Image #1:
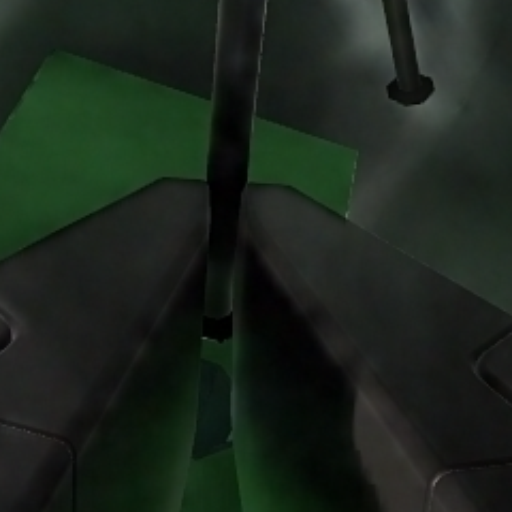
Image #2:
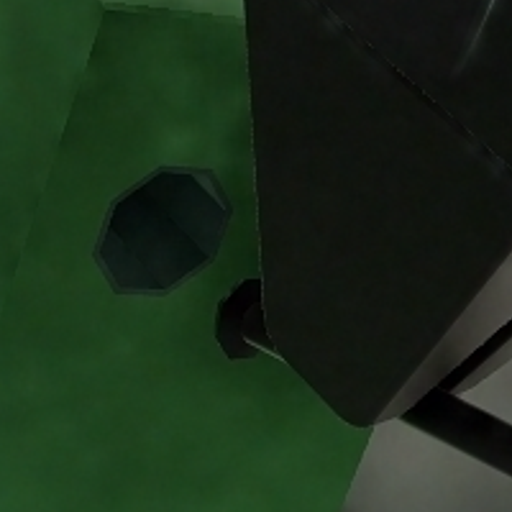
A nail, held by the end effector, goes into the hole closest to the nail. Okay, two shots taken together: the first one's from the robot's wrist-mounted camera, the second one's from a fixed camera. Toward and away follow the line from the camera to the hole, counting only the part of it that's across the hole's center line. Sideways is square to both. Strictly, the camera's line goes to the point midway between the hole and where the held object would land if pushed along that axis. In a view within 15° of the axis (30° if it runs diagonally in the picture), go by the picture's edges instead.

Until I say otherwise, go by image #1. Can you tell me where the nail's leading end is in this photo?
(214, 313)

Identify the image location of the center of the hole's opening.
(185, 401)

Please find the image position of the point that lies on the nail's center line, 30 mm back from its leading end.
(236, 80)

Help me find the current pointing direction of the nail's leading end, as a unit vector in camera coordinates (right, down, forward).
[0.00, 0.73, 0.68]

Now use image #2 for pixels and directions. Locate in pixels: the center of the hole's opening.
(163, 231)

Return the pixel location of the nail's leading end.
(241, 314)

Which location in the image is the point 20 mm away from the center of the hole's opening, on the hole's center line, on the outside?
(292, 373)

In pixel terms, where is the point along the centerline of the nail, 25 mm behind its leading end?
(491, 441)

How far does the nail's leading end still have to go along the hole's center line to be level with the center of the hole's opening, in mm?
12.2 mm

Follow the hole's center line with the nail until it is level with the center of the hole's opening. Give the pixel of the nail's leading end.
(165, 231)

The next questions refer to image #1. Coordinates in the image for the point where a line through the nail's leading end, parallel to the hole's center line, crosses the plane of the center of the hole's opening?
(182, 400)

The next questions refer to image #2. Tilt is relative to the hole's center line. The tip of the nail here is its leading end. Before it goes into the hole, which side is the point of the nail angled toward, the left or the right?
It's angled toward the left.

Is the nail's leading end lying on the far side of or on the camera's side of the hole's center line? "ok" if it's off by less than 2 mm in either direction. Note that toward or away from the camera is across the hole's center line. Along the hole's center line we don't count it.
ok

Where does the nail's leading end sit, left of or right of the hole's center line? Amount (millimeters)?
right, 0.1 mm

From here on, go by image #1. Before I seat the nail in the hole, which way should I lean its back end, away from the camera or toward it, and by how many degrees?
Away from the camera, by 13.2 degrees.
